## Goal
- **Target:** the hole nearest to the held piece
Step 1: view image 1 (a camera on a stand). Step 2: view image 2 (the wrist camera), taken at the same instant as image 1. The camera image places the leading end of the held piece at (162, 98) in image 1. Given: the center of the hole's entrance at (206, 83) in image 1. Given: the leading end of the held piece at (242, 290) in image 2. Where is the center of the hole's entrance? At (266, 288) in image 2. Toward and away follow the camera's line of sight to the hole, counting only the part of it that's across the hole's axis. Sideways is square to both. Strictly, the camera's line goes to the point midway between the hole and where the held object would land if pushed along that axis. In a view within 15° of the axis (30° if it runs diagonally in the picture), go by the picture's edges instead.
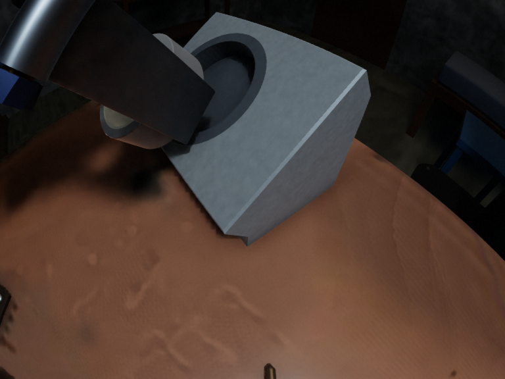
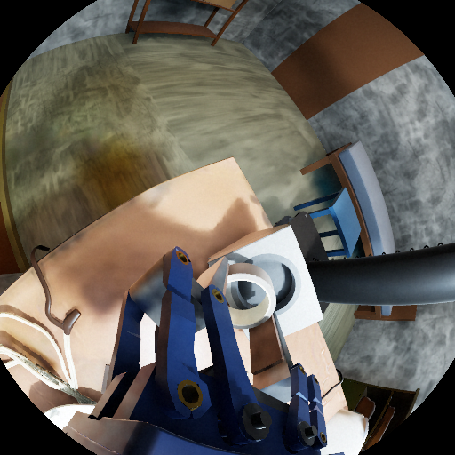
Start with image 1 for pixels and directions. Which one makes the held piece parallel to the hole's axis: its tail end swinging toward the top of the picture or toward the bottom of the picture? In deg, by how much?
up, 3°
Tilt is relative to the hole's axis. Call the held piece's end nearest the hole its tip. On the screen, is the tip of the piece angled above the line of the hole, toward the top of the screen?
Yes
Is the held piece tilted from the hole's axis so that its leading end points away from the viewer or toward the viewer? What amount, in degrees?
away, 5°
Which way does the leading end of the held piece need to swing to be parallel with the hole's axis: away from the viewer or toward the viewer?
toward
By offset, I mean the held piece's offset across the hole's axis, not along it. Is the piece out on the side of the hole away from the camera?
Yes
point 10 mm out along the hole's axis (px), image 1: (191, 71)
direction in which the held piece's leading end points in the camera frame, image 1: [0.44, 0.12, 0.89]
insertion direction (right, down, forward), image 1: [0.47, 0.21, 0.86]
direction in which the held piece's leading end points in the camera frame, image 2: [0.10, -0.18, 0.98]
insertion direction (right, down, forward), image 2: [0.10, -0.07, 0.99]
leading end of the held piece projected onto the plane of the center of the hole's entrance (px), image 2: (242, 287)
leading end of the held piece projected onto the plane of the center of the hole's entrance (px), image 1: (173, 105)
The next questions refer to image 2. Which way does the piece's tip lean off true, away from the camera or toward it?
Toward
